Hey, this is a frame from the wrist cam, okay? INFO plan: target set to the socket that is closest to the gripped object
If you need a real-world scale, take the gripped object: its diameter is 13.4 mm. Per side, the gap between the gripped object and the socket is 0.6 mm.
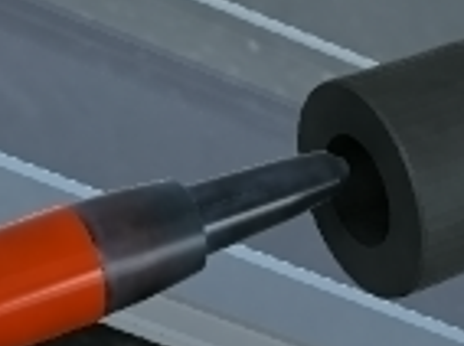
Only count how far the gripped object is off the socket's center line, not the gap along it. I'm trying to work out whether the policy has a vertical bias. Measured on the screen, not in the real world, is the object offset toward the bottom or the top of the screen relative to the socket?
Top
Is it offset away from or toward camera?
Toward
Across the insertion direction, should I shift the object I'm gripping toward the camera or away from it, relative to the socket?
I should shift it away from the camera.
